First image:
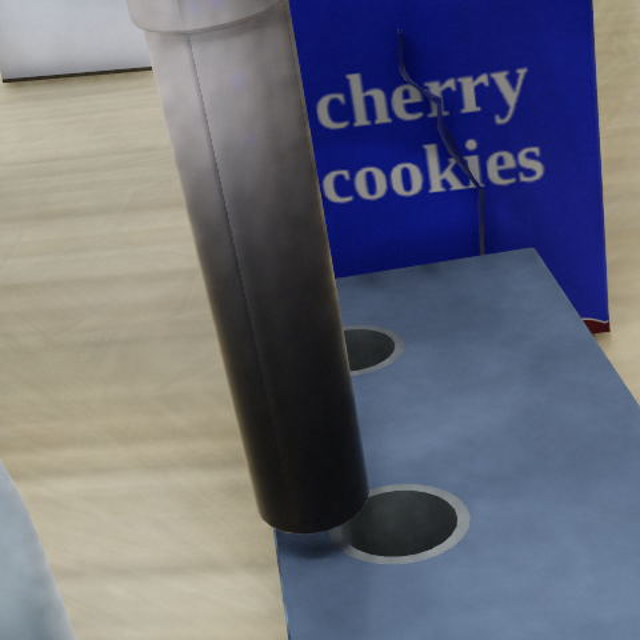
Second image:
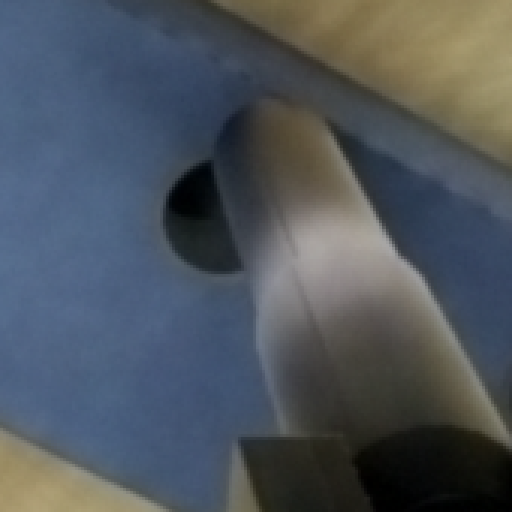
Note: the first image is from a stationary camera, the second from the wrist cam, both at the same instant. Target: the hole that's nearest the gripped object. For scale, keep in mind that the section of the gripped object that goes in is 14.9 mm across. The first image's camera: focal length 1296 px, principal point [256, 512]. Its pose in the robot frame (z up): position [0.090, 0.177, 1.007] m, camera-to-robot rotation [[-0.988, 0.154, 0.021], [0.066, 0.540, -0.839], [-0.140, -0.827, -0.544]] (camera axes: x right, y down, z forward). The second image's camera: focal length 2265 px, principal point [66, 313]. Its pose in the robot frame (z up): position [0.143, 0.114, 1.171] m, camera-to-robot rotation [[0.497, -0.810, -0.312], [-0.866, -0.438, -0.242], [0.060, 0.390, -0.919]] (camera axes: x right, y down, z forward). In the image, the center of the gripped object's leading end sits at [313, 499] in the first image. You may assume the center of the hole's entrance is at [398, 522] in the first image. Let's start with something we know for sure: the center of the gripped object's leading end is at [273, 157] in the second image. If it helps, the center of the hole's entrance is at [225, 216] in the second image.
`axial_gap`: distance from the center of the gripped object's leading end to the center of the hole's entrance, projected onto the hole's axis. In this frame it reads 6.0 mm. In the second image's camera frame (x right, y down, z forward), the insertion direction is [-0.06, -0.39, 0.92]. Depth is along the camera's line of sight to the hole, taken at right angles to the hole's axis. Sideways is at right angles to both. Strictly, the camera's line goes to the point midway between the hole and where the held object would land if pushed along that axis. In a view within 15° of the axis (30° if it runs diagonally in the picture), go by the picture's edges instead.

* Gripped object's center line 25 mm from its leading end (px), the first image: [280, 335]
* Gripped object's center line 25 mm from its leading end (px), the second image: [297, 213]
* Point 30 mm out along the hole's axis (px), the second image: [258, 310]
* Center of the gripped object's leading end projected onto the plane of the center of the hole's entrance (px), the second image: [266, 141]
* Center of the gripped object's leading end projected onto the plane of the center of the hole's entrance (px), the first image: [318, 537]

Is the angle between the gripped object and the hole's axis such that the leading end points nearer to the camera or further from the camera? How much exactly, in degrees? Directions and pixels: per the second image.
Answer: 5° further

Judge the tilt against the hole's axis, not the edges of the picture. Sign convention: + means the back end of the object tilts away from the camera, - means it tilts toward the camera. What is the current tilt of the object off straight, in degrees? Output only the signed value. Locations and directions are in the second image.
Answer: -5

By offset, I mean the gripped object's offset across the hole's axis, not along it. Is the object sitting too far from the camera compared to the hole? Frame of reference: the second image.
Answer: No

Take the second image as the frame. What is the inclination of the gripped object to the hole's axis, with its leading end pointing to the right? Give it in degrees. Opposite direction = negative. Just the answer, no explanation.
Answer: 0

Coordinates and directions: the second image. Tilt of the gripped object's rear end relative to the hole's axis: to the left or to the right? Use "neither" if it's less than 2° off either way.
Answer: neither

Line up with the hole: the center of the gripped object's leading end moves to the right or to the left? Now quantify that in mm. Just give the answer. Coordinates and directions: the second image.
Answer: 8.1 mm left

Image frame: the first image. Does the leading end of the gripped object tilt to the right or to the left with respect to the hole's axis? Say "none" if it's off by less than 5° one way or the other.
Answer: none

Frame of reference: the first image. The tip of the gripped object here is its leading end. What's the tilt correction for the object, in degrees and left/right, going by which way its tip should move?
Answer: 3° left

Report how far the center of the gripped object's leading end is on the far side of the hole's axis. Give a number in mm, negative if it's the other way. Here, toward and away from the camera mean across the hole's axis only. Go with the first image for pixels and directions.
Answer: -1.3

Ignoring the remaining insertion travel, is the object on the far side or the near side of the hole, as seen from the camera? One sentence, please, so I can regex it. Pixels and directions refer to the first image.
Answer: It is on the near side.
